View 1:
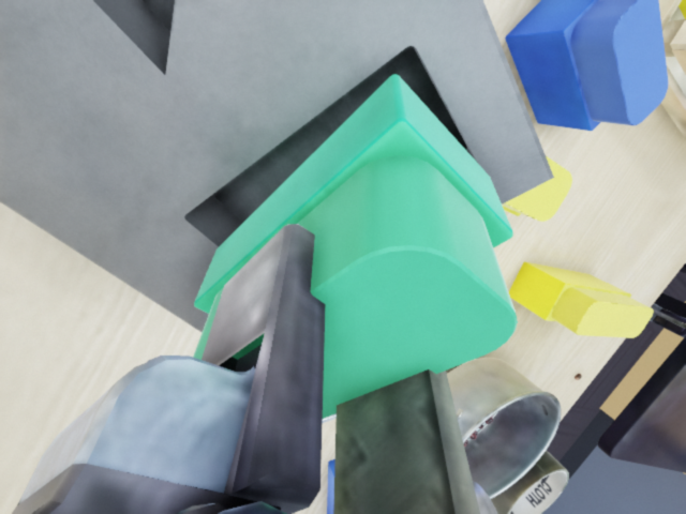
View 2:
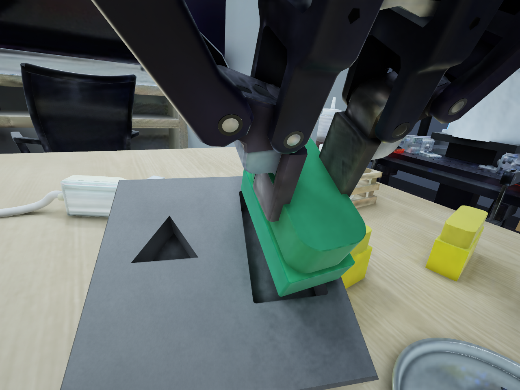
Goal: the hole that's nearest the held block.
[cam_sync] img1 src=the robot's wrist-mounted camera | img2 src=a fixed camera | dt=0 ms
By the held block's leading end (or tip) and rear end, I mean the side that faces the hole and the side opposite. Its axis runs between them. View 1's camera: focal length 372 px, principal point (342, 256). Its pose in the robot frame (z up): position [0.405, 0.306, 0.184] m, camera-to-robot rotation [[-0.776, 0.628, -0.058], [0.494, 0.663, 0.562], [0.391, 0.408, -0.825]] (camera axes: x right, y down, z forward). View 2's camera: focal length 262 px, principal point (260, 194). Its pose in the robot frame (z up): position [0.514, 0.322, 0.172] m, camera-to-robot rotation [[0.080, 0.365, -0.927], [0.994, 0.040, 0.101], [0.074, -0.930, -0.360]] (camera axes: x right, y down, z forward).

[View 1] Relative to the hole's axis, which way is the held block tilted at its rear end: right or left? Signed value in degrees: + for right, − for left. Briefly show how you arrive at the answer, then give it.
Leading end at (338, 219)
30 mm back along its center line: (329, 323)
If it were straight, that would be at (336, 315)
The difference has a component of 7.0 px left
At about 5.55 px/mm, that's 7.0 / 5.55 = 1.3 mm
Its rear end leans asin(1.3 / 30) = 2° that way, so its leading end points right
=> -2
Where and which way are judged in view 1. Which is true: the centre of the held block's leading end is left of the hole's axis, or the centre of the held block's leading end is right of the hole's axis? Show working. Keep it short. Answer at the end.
Leading end at (338, 219), hole at (328, 199)
Gap along the axis ≈ 5.2 mm
Pushed straight in, it lands at (338, 207)
Its miss has a component of 10.6 px right
Scale that way ≈ 4.03 px/mm
Offset = 10.6 / 4.03 = 2.6 mm
=> Right
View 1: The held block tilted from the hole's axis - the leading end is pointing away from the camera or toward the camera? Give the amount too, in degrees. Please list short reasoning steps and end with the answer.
If it were straight, the held block would be seen about 35° from end-on
It's seen about 39° from end-on
Its rear end leans 39 - 35 = 4° away from the camera, so its leading end points toward the camera
=> Toward, 4°
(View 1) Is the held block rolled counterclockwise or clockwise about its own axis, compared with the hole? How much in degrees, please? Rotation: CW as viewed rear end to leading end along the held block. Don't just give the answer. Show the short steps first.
Across its leading end, its midline runs from (286, 179) to (382, 253)
Matched to the hole, that would run from (295, 172) to (374, 257)
So it's rolled about 10° counterclockwise
=> Counterclockwise, 10°
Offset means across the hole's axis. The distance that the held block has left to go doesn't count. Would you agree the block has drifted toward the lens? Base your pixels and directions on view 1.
No
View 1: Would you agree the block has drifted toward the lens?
No
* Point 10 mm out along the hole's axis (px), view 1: (327, 222)
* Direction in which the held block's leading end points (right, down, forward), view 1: [0.05, -0.70, 0.71]
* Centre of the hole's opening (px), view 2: (277, 235)
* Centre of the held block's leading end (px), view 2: (285, 228)
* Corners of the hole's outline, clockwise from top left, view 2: (238, 190), (294, 188), (329, 294), (253, 303)
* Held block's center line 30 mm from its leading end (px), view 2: (301, 194)
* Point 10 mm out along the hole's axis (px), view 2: (280, 225)
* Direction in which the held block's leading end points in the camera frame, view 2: [-0.15, 0.60, 0.79]
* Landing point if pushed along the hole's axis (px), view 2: (283, 234)
